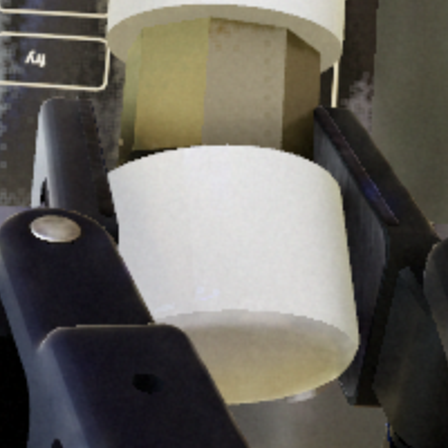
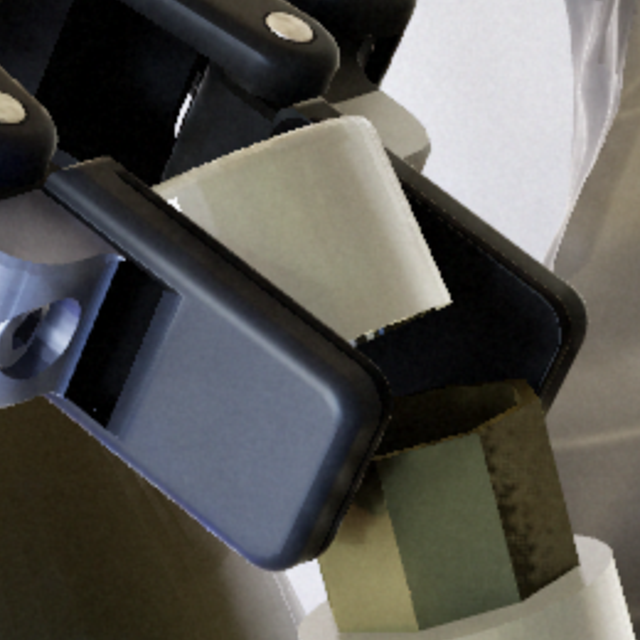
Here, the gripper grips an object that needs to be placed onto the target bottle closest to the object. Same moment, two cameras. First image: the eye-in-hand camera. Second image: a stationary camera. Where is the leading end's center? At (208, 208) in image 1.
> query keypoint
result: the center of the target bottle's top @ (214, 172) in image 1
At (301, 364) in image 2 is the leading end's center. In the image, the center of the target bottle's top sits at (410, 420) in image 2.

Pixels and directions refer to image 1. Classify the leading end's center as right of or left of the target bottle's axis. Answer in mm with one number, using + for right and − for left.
0
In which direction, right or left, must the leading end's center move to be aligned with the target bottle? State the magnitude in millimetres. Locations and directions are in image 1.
0 mm
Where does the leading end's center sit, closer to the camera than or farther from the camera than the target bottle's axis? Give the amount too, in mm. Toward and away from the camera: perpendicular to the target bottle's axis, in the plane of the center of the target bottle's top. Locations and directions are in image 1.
9 mm closer
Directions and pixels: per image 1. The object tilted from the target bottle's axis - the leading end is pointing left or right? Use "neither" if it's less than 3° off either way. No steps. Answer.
left
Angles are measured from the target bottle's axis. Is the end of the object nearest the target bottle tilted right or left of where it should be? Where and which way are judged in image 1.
left
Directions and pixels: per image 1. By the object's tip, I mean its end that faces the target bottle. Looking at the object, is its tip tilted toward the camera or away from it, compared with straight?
away
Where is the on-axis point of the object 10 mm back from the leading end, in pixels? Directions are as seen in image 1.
(215, 284)
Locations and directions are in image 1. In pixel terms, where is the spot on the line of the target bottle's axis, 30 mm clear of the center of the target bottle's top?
(199, 407)
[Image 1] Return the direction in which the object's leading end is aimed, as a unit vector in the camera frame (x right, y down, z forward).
[0.04, -0.85, 0.52]
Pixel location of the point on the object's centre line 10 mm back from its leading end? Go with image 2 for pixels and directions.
(261, 267)
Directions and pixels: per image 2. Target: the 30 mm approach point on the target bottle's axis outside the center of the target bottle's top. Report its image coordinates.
(332, 116)
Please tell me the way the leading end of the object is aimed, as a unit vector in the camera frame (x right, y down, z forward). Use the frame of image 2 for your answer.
[0.39, 0.92, 0.00]
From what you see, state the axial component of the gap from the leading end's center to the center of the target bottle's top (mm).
7
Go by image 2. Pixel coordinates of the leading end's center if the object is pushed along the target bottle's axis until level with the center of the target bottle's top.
(320, 434)
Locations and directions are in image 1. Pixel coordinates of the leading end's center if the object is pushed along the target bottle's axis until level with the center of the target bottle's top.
(212, 152)
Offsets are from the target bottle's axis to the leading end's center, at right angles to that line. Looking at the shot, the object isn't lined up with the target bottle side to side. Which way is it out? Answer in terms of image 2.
Left
